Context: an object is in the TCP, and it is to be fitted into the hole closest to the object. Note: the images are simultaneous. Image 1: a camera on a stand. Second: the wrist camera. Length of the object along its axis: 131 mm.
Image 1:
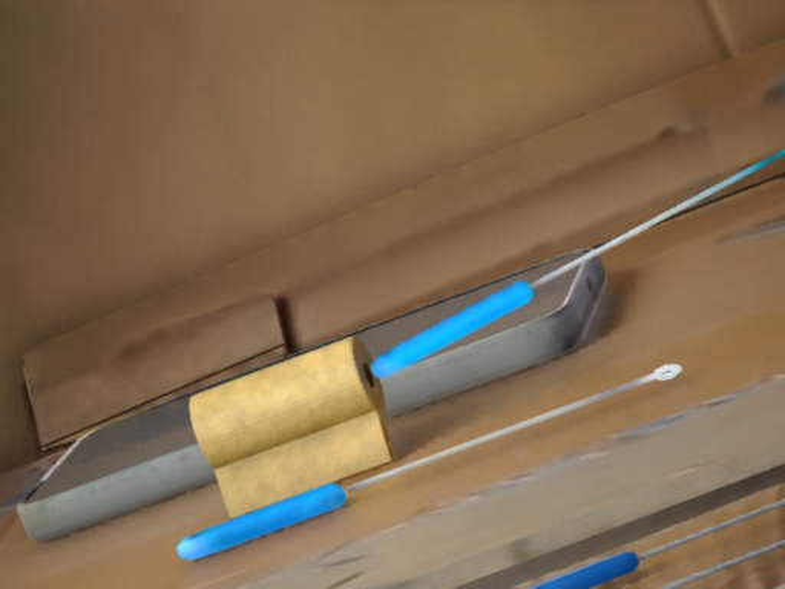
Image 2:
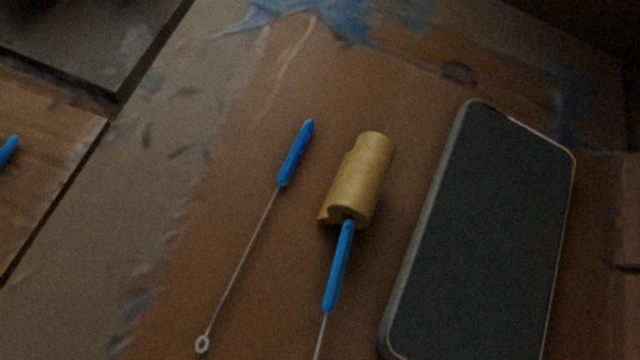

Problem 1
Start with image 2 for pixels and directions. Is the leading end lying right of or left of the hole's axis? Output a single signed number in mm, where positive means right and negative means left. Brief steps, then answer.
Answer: Leading end at [350, 220], hole at [347, 217]
Gap along the axis ≈ 0.7 mm
Pushed straight in, it lands at [350, 219]
Its miss has a component of 4.0 px right
Scale that way ≈ 2.14 px/mm
Offset = 4.0 / 2.14 = 1.9 mm
Answer: +1.9

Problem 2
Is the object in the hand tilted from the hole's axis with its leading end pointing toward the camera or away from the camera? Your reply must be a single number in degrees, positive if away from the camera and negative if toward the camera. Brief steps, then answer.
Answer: Leading end at [350, 220]
50 mm back along its center line: [324, 323]
If it were straight, that would be at [309, 321]
The difference has a component of 2.8 px toward the camera
At about 0.57 px/mm, that's 2.8 / 0.57 = 4.9 mm
Its back end leans asin(4.9 / 50) = 6° that way, so its leading end points away from the camera
Answer: +6

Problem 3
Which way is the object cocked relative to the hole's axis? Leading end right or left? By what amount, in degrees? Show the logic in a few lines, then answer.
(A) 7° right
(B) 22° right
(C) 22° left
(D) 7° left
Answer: Leading end at [350, 220]
50 mm back along its center line: [324, 323]
If it were straight, that would be at [309, 321]
The difference has a component of 14.2 px right
At about 2.44 px/mm, that's 14.2 / 2.44 = 5.8 mm
Its back end leans asin(5.8 / 50) = 7° that way, so its leading end points left
Answer: D
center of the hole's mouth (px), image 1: [368, 374]
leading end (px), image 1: [372, 372]
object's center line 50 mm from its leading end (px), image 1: [548, 278]
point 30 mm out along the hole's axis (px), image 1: [479, 334]
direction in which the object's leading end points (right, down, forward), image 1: [-0.87, 0.47, 0.13]
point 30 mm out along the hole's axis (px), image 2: [323, 274]
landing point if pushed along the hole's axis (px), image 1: [369, 373]

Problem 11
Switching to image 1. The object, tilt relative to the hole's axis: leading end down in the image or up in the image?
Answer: down
